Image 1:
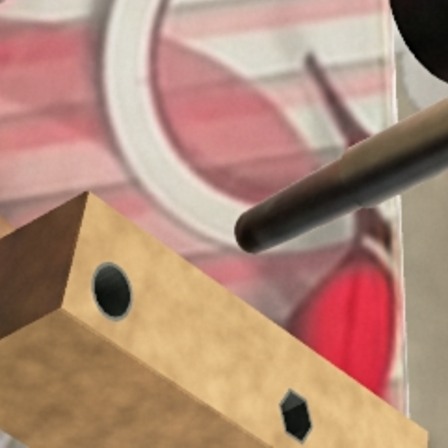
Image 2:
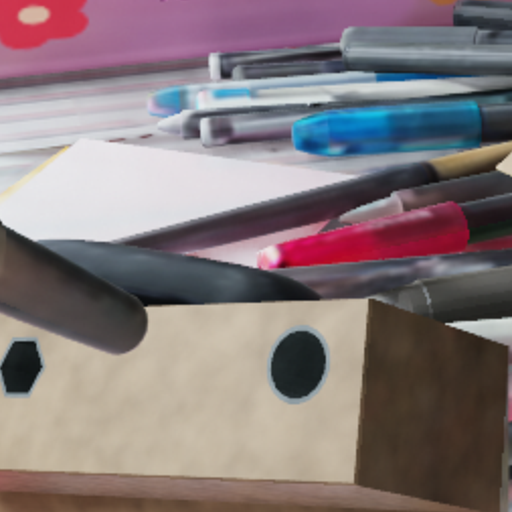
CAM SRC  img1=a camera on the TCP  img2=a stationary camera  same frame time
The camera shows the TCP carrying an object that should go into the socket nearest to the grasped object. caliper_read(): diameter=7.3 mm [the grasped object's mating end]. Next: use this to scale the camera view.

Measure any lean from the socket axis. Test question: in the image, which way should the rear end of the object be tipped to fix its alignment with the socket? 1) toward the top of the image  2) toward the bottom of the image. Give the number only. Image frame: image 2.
2

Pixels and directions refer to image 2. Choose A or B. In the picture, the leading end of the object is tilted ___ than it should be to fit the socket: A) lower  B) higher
A

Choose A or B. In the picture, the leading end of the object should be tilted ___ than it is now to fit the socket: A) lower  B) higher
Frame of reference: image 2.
B

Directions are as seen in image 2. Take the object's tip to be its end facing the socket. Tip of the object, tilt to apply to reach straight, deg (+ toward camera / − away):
3°

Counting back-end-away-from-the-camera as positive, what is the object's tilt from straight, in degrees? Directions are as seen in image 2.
-3 degrees

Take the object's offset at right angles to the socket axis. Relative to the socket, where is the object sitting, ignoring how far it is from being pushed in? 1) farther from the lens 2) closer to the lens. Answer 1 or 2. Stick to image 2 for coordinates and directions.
1

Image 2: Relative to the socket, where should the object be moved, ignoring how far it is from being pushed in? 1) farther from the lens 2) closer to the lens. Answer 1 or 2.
2

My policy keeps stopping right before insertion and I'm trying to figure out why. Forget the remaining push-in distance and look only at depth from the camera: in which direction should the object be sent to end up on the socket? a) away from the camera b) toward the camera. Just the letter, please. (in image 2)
b

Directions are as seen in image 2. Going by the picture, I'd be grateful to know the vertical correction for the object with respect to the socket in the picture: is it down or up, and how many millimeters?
Up, 1.2 mm
